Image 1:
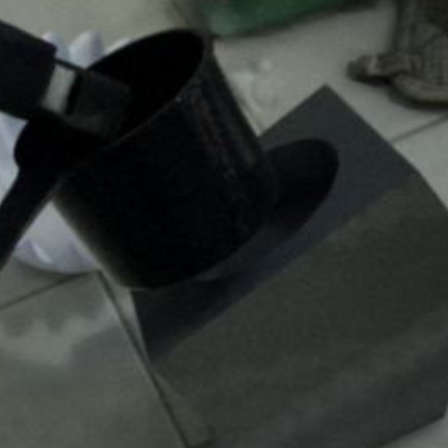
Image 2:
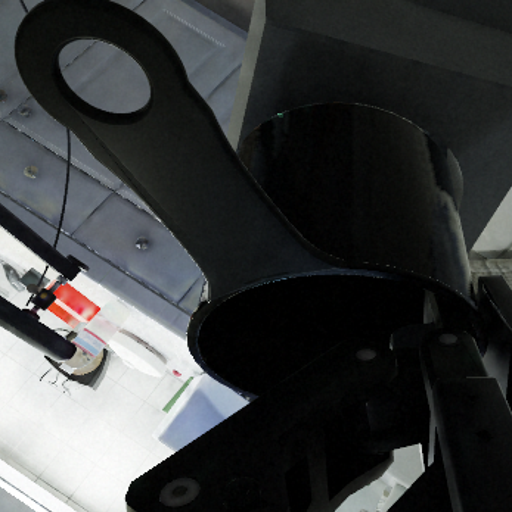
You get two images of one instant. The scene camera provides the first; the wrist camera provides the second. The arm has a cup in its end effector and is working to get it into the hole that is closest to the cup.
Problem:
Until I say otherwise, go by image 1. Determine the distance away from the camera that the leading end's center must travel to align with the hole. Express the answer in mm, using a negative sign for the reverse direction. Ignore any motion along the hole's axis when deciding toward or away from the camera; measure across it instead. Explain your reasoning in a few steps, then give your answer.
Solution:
Image 1: leading end at (190, 227), hole at (251, 208)
Image 2: leading end at (340, 185), hole at (365, 204)
Let g be the gap along the axis, d the offset away from image 1's camera, and s the offset to the right in image 1
s ≈ -21.1 mm
In image 1 it looks 8.5 mm out along the axis: 0.9 g + 0.44 d + 0.01 s = 8.5
In image 2 it looks -6.9 mm across the axis (right is positive): 0.93 d - 0.37 s = -6.9
Solving: g = 17.4 mm, d = -15.8 mm
=> +15.8
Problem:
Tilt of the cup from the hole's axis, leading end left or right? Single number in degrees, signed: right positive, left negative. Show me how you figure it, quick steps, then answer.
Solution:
Leading end at (190, 227)
50 mm back along its center line: (123, 121)
If it were straight, that would be at (104, 130)
The difference has a component of 21.2 px right
At about 2.93 px/mm, that's 21.2 / 2.93 = 7.2 mm
Its back end leans asin(7.2 / 50) = 8° that way, so its leading end points left
=> -8
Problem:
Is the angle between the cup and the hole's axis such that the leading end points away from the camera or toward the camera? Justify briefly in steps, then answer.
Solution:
If it were straight, the cup would be seen about 65° from end-on
It's seen about 61° from end-on
Its back end leans 65 - 61 = 4° toward the camera, so its leading end points away from the camera
=> away
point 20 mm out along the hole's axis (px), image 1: (219, 172)
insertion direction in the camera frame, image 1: [0.68, 0.66, 0.32]
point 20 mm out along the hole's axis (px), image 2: (373, 241)
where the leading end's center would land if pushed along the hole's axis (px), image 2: (335, 153)
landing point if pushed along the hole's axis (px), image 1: (219, 259)
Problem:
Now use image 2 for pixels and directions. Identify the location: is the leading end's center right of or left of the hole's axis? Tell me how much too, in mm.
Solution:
left, 7.6 mm
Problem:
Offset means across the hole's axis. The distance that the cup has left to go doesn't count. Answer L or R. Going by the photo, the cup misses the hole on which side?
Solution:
L
